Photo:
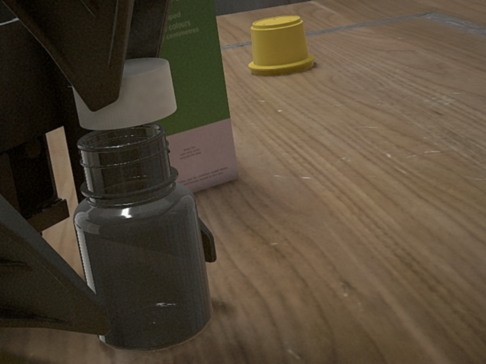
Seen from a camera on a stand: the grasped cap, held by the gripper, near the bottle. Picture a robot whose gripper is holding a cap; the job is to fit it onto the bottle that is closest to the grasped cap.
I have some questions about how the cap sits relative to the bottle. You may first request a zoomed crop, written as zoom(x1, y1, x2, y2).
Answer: zoom(20, 40, 200, 220)
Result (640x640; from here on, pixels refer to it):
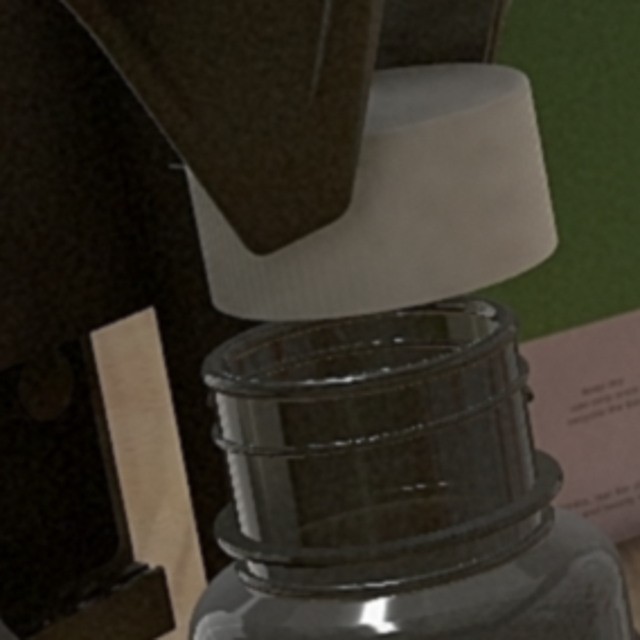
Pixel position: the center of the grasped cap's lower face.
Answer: [385, 270]
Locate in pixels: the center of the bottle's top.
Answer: [359, 336]
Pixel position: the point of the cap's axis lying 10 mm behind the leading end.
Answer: [368, 180]
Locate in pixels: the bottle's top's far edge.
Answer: [353, 299]
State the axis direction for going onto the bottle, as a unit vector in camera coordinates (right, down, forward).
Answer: [0.13, 0.94, 0.31]
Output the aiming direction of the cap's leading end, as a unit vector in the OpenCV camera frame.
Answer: [0.15, 0.94, 0.30]
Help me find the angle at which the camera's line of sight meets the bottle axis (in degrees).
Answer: 76 deg
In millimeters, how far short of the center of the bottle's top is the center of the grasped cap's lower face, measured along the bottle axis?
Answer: 3.2 mm
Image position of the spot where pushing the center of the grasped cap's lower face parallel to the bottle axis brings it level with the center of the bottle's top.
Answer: [390, 299]
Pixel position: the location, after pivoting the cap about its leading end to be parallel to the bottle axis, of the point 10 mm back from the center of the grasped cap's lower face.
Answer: [369, 180]
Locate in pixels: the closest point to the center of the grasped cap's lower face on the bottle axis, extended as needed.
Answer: [354, 307]
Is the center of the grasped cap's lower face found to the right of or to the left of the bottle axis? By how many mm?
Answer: right, 3.9 mm
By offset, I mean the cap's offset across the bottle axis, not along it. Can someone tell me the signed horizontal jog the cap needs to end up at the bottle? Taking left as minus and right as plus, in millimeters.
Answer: -3.9 mm
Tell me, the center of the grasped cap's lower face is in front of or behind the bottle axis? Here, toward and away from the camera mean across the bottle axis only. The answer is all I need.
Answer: behind
